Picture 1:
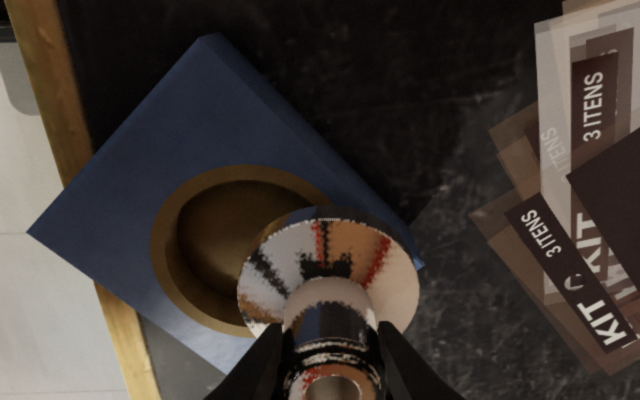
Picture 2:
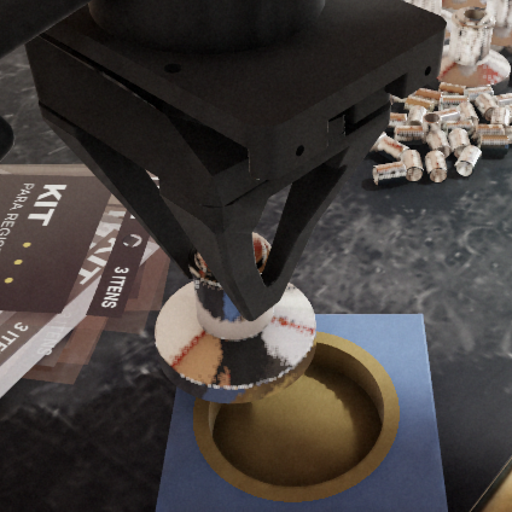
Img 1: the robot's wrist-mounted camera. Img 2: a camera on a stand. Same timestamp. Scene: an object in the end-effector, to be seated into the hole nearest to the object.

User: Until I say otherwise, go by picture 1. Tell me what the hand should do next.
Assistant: Shift the object 26.4 mm to the left and 5.3 mm further from the camera. Then slide it straight in.
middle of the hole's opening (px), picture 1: (252, 259)
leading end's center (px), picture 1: (327, 282)
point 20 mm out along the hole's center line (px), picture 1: (244, 293)
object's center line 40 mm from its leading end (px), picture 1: (331, 385)
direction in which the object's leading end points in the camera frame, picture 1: [-0.01, -0.44, 0.90]
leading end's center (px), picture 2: (237, 339)
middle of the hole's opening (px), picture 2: (296, 407)
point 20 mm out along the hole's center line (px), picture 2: (295, 372)
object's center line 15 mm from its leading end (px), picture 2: (235, 310)
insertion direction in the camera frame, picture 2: [-0.01, 0.73, 0.68]
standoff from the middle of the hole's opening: 17.7 mm
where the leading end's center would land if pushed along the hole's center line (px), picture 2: (241, 370)
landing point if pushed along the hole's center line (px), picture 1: (326, 254)
